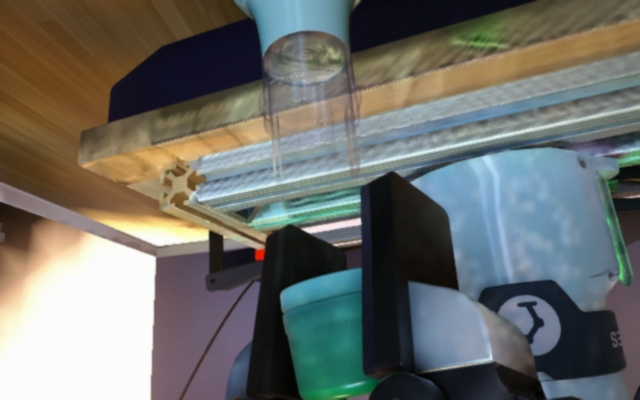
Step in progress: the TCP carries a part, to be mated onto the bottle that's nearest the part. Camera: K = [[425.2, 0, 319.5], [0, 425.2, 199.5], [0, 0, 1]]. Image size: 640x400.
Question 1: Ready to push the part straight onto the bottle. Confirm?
No. Tilt the part's rear end 6° left, pivoting on its leading end. Shift the part 3.0 mm left and 2.0 mm farther from the camera. Then push it straight on.
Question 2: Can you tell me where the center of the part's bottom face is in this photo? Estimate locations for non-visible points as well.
x=341, y=281
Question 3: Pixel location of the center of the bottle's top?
x=317, y=175
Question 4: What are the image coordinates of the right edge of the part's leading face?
x=401, y=269
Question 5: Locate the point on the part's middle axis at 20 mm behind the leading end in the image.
x=363, y=385
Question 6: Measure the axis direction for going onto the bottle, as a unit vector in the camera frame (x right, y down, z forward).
[-0.09, -0.94, 0.33]
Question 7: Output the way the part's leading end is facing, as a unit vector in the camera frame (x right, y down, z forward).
[-0.20, -0.92, 0.34]
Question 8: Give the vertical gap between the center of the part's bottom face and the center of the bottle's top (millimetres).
25.0 mm
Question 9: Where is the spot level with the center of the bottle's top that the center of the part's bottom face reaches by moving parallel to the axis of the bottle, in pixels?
x=329, y=170
